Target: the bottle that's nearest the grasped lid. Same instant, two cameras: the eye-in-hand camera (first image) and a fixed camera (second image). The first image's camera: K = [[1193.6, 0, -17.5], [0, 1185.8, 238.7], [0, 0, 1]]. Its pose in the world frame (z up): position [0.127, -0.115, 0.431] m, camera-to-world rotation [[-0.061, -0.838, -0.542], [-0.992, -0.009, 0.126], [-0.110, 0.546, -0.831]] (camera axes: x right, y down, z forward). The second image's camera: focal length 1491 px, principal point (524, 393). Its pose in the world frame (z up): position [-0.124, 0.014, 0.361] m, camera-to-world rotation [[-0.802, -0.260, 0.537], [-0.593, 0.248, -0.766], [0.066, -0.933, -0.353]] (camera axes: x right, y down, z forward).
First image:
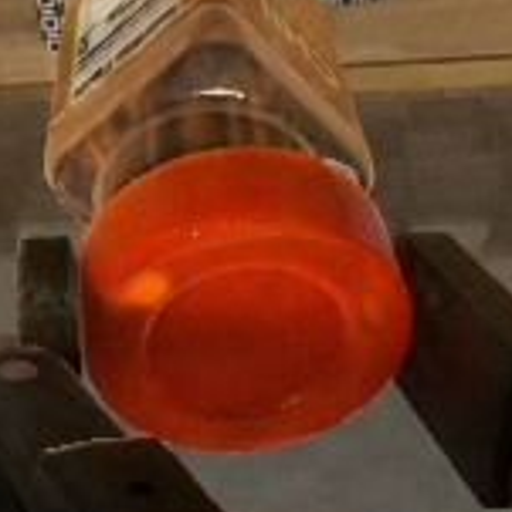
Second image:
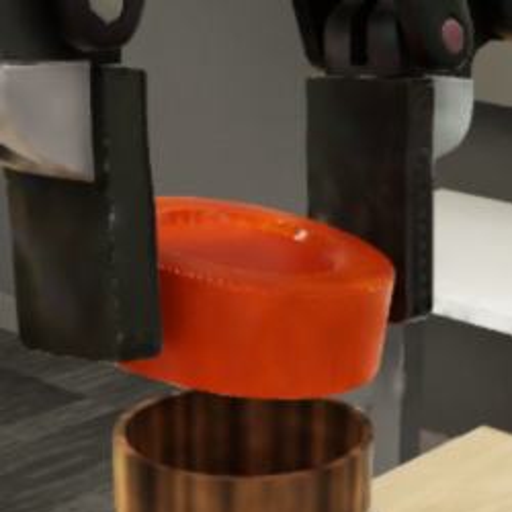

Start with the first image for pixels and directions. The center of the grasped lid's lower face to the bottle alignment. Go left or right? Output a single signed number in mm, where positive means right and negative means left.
-2
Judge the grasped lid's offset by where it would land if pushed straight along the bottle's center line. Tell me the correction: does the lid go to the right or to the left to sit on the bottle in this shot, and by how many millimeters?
To the left, 2 millimeters
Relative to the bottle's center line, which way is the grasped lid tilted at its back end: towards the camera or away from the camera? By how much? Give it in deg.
away, 7 degrees
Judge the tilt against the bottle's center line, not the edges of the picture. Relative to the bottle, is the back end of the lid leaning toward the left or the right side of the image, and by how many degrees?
Toward the right side, 5 degrees
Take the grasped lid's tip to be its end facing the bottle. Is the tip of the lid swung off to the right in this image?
No.
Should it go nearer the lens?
No
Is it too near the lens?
Yes
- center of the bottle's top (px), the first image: (212, 253)
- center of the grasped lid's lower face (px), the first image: (228, 272)
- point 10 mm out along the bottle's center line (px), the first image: (216, 291)
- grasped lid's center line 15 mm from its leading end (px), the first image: (246, 346)
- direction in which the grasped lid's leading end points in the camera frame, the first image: [0.00, -0.64, 0.77]
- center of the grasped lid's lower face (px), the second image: (227, 339)
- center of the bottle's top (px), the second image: (244, 429)
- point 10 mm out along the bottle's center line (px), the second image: (244, 364)
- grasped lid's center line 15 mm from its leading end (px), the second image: (243, 241)
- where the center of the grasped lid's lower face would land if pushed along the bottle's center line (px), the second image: (228, 417)
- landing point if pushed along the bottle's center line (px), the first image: (223, 226)
